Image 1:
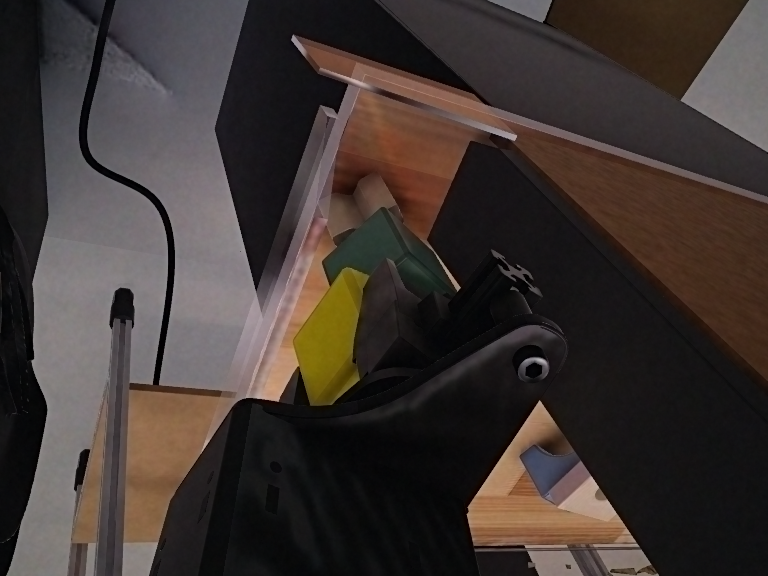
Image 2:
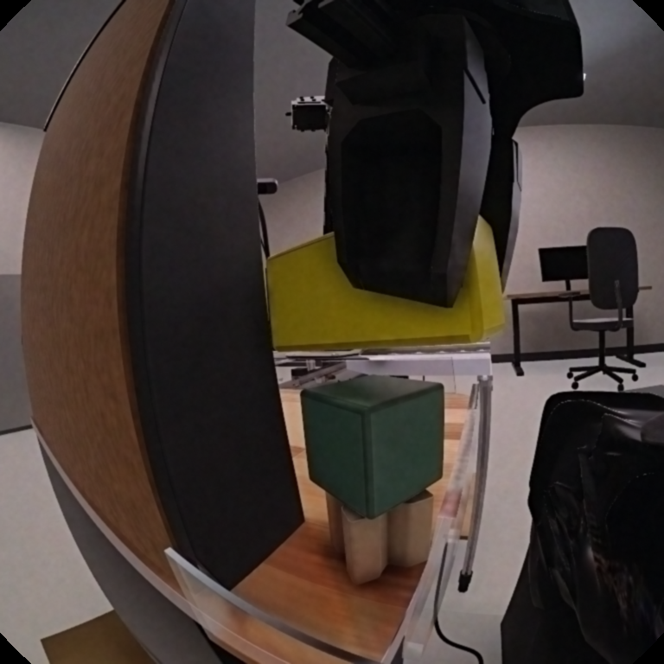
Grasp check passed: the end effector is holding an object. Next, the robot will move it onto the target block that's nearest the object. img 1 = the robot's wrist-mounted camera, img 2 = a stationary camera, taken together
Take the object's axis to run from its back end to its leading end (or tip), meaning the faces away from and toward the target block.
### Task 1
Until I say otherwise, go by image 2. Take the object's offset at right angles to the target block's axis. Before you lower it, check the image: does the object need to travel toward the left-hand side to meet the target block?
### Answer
Yes

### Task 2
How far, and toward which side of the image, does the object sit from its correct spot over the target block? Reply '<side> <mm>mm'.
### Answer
right 4.3mm

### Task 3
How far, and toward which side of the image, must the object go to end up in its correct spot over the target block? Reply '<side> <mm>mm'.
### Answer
left 4.3mm
